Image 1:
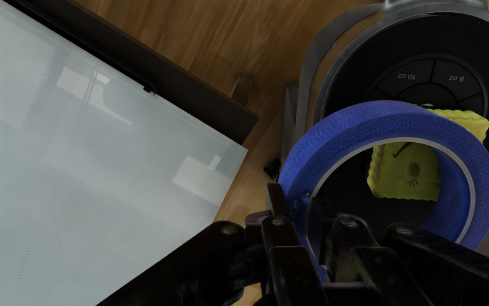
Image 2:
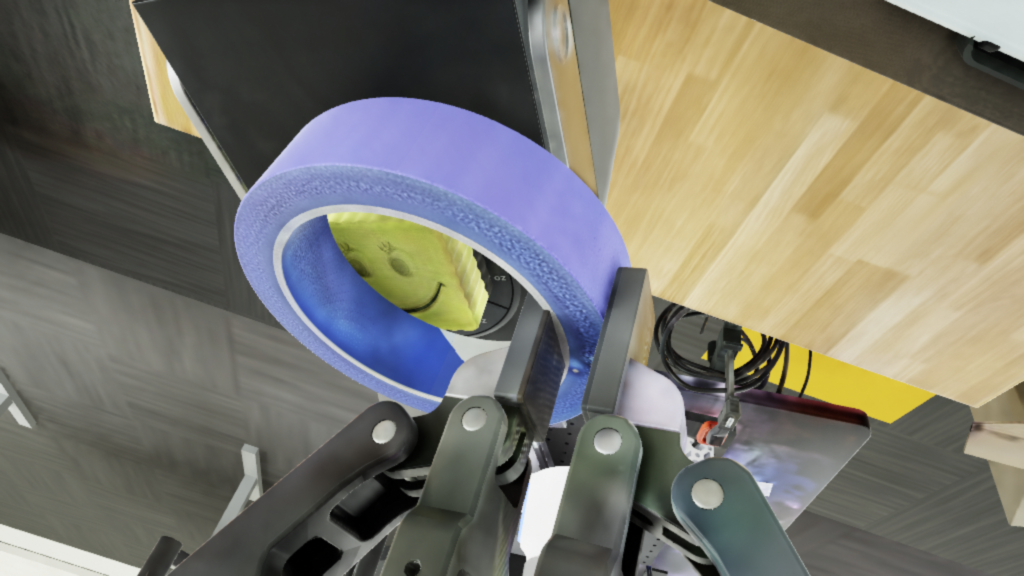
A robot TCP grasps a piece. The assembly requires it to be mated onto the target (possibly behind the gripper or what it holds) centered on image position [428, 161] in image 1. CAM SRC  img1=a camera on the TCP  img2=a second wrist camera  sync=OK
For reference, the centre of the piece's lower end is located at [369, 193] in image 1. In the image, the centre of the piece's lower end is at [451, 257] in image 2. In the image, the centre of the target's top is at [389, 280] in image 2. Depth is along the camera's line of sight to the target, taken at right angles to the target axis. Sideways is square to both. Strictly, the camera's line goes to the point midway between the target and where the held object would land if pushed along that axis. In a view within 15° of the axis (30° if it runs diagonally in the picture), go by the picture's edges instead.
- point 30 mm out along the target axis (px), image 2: [353, 352]
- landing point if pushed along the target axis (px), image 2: [459, 237]
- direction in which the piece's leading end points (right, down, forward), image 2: [0.30, -0.74, 0.60]

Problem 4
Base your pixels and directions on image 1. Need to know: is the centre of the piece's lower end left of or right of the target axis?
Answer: left
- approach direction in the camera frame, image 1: [0.07, -0.41, 0.91]
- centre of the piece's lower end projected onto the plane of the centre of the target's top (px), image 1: [365, 186]
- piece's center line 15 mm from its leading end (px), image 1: [381, 208]
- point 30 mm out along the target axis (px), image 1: [456, 189]

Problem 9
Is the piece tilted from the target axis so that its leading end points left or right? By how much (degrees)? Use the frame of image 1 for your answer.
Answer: 6 deg left

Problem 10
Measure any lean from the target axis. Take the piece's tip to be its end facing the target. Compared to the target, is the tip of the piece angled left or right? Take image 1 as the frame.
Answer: Left.
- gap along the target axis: 8 mm
